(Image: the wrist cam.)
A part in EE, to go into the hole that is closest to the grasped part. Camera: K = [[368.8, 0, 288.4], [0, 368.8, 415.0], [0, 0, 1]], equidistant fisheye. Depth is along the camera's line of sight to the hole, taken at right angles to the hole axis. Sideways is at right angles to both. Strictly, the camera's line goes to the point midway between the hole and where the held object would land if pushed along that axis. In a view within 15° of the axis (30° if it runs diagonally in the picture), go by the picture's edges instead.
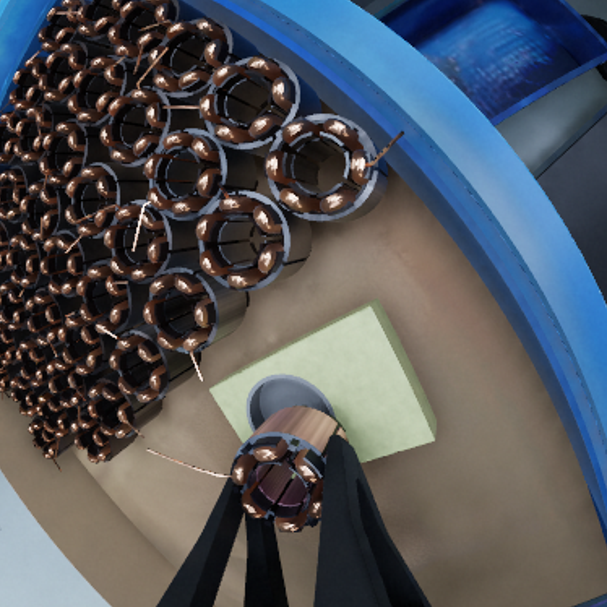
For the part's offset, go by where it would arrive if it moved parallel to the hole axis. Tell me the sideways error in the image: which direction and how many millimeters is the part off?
Right, 12 mm
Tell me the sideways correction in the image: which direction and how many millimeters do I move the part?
Left, 12 mm
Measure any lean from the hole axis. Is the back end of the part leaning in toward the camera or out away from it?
toward
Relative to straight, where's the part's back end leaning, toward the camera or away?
It's leaning toward the camera.
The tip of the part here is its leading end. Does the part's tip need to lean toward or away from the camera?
It needs to lean toward the camera.
